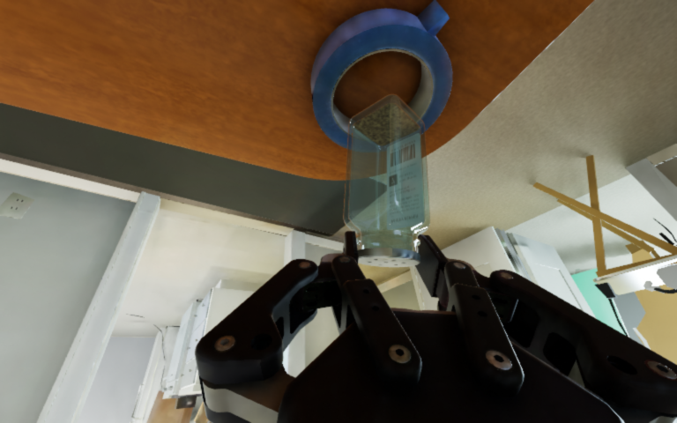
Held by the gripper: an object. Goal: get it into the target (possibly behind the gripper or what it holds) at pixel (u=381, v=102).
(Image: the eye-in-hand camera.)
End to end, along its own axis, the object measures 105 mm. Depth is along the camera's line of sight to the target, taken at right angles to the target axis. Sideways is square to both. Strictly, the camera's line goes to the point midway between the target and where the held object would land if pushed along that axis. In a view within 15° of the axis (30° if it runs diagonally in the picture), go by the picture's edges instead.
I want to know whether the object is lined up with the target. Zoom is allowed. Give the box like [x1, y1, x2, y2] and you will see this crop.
[220, 10, 610, 400]
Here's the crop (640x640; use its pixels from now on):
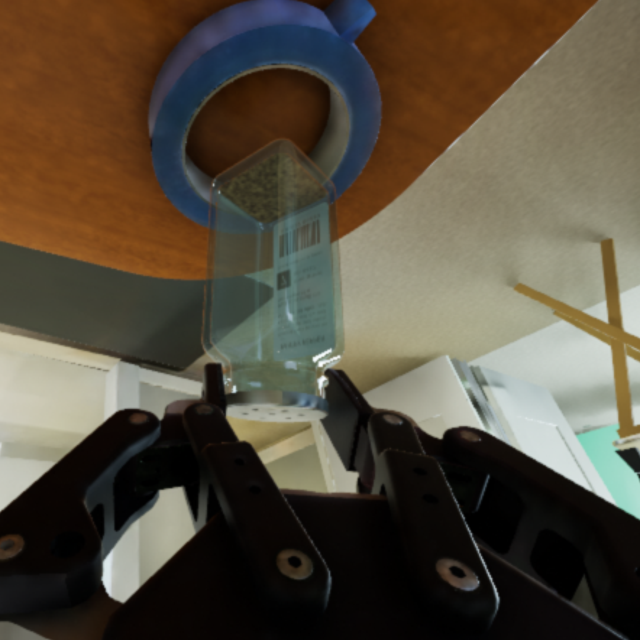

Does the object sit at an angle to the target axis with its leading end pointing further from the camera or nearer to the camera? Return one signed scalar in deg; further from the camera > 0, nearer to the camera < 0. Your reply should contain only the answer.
-10

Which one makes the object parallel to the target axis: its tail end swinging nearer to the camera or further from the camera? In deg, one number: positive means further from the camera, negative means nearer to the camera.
-10

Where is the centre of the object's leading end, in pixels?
(272, 181)

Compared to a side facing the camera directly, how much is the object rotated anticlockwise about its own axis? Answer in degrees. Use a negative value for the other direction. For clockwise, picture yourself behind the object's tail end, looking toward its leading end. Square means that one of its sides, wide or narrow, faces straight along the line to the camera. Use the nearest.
36

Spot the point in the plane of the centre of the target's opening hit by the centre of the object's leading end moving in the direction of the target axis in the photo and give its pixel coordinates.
(264, 153)

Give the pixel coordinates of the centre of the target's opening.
(264, 152)

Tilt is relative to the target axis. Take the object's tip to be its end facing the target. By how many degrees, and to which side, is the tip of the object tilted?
13° to the right

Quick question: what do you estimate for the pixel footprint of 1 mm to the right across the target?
2.2

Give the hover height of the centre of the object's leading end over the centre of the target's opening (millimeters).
21.6

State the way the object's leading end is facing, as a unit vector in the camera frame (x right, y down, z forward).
[0.07, -0.94, 0.34]

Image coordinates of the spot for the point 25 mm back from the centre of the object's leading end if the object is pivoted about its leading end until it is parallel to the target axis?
(283, 219)

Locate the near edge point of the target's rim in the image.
(241, 74)

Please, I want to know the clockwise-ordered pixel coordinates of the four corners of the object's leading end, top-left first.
(208, 178), (284, 131), (337, 185), (263, 219)

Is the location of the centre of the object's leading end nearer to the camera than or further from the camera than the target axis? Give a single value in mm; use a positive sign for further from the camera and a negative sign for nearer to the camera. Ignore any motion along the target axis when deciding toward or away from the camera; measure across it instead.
0.6
